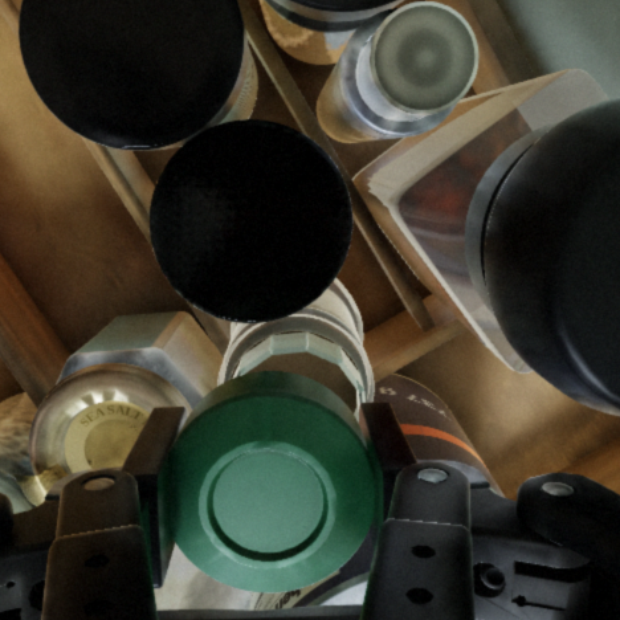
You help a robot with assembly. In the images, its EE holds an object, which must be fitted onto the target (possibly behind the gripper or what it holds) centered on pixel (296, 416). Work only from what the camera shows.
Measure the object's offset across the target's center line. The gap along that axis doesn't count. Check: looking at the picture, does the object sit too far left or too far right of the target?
Too far left

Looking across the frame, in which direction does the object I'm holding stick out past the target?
To the left.

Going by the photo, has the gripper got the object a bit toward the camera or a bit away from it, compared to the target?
A bit away from the camera, 2.0 mm.

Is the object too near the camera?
No
